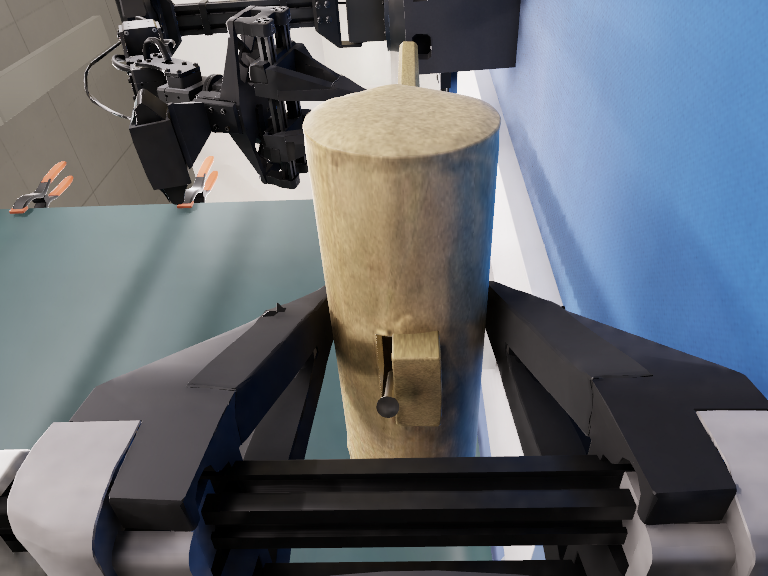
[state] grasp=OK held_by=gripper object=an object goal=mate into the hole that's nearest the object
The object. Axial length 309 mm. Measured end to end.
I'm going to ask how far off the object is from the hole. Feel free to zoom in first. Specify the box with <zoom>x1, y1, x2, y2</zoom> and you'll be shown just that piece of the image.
<zoom>350, 0, 470, 120</zoom>
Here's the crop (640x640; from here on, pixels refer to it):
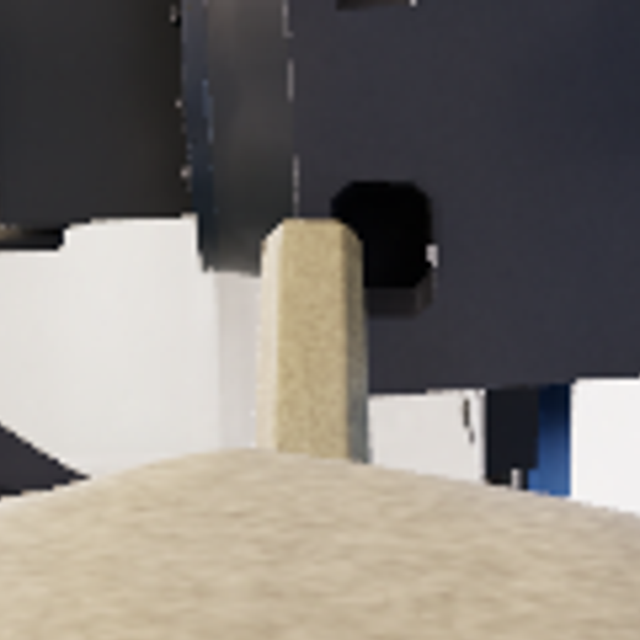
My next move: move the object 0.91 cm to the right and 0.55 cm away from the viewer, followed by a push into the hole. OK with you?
Not yet. Tilt the object's tail end 7 deg away from the viewer, pivoting on its leading end. Then make that move, and slide it straight in.
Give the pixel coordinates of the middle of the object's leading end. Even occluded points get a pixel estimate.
(315, 288)
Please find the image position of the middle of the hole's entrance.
(383, 250)
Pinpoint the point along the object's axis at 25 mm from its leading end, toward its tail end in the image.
(316, 343)
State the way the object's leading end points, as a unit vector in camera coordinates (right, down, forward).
[0.03, -0.60, 0.80]
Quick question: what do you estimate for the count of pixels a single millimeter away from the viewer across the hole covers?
7.6
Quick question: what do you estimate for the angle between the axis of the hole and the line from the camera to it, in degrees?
20
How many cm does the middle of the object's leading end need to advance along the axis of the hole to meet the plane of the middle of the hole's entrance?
2.58 cm
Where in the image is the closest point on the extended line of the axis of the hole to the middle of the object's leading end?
(389, 326)
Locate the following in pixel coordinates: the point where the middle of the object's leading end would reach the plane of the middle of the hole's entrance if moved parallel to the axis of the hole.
(313, 214)
